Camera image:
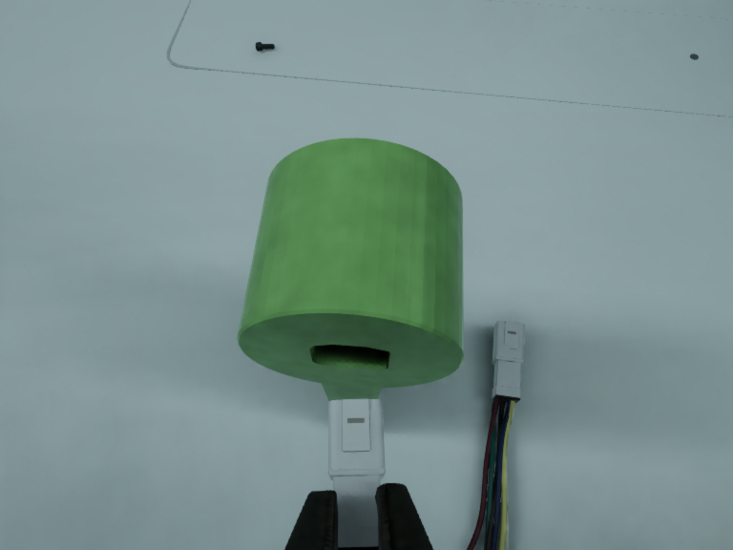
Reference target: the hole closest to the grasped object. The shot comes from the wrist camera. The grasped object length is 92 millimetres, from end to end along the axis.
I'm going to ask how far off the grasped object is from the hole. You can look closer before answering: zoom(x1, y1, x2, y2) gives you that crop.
zoom(200, 220, 530, 550)
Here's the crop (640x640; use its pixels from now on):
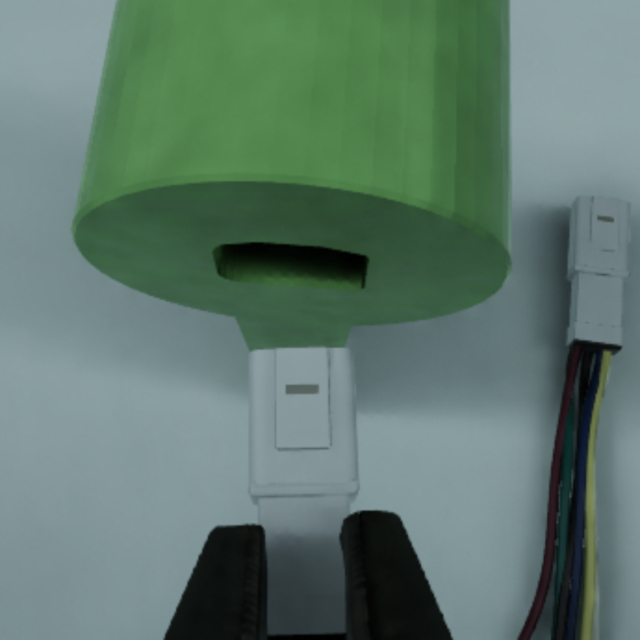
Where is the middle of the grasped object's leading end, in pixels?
x=302, y=354
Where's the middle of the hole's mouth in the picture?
x=290, y=266
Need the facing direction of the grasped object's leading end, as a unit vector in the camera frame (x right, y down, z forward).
[0.02, -0.89, 0.45]
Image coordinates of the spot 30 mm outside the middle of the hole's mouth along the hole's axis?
x=261, y=574
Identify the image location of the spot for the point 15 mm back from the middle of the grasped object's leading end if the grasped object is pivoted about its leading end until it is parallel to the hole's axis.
x=289, y=506
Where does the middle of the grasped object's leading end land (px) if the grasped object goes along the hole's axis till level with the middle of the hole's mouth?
x=308, y=276
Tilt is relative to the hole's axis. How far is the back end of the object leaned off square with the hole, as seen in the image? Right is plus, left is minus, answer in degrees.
3.4°
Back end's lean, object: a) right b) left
a
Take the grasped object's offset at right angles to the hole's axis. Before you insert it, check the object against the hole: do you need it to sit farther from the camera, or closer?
Closer
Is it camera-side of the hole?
No.
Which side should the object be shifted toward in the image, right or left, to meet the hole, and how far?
Left, 2.0 mm
